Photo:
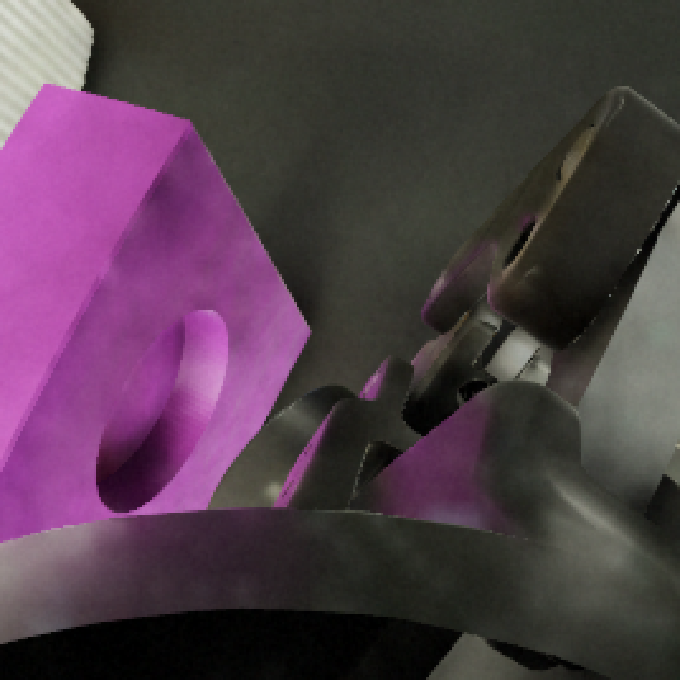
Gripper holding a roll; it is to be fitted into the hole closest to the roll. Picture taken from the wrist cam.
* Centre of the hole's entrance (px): (167,414)
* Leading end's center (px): (279,469)
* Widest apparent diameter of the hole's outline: 223 px
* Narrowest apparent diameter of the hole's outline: 93 px
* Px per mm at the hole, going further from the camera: 1.8
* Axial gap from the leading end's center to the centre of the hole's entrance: 30 mm
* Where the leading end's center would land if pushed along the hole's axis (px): (169,412)
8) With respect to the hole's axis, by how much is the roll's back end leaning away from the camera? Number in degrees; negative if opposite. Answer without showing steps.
-7
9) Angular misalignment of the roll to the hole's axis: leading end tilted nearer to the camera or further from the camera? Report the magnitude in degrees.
7° further
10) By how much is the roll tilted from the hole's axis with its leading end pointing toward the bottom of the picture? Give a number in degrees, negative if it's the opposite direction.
-13
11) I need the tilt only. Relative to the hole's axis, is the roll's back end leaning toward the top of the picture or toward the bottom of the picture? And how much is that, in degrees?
13° down
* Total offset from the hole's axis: 0 mm
